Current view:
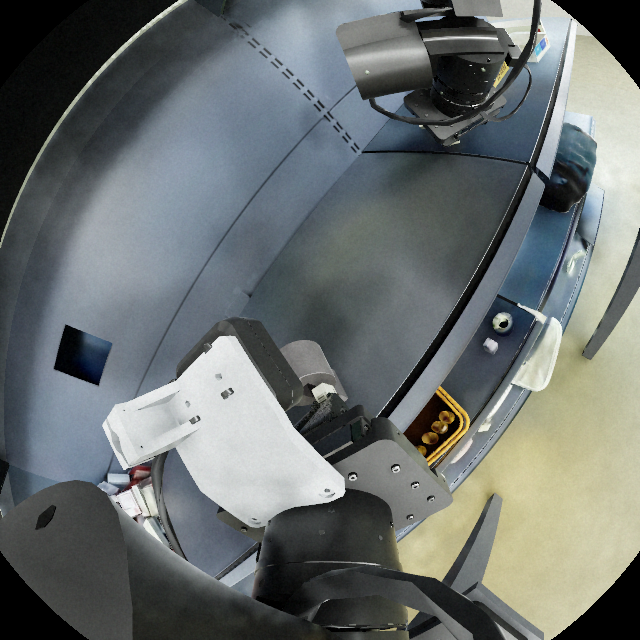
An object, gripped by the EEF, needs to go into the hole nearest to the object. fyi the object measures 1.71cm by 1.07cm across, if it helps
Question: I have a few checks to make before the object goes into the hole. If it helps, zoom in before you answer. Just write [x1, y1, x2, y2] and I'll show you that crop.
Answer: [270, 340, 370, 440]
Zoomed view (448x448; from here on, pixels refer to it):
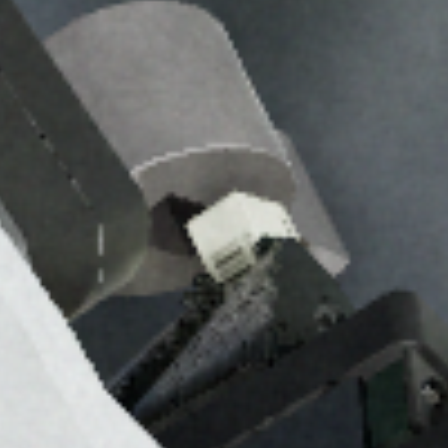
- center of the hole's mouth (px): (180, 227)
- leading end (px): (234, 213)
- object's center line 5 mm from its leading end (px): (246, 238)
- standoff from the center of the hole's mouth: 4 mm
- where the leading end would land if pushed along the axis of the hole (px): (225, 194)
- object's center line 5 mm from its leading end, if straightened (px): (244, 237)
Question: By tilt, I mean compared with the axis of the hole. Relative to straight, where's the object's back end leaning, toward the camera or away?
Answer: It's leaning away from the camera.
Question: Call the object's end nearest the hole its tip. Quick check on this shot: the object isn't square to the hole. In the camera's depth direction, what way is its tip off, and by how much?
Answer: Toward the camera, 9°
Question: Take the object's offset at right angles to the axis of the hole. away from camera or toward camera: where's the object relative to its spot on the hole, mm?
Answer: toward camera, 4 mm
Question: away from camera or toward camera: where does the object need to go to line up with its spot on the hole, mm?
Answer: away from camera, 4 mm
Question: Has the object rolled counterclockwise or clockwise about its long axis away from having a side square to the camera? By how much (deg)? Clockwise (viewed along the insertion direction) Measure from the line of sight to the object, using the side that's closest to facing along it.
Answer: counterclockwise, 22°
